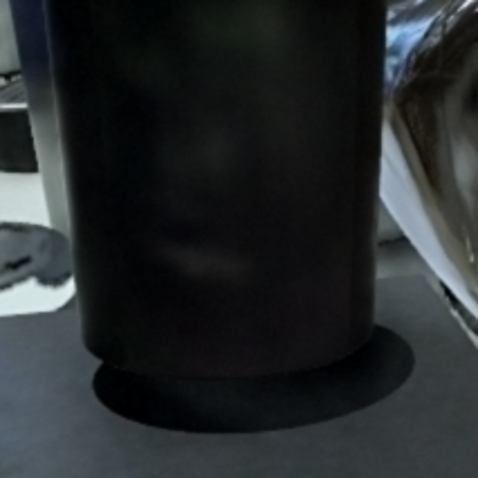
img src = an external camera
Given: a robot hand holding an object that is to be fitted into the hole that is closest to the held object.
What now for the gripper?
Swing the object's tail end 3° left, pivoting on its leading end. Move the object 3.2 mm right and 5.2 mm closer to the camera. Then slide it straight in.
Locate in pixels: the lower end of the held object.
(226, 328)
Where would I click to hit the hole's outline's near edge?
(259, 432)
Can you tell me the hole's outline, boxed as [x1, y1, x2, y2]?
[92, 310, 414, 433]
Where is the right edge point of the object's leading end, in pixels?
(372, 322)
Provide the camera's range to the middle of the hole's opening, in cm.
14.1 cm
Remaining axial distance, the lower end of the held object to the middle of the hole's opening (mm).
3.9 mm
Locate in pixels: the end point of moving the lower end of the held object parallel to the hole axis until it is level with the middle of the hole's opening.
(228, 353)
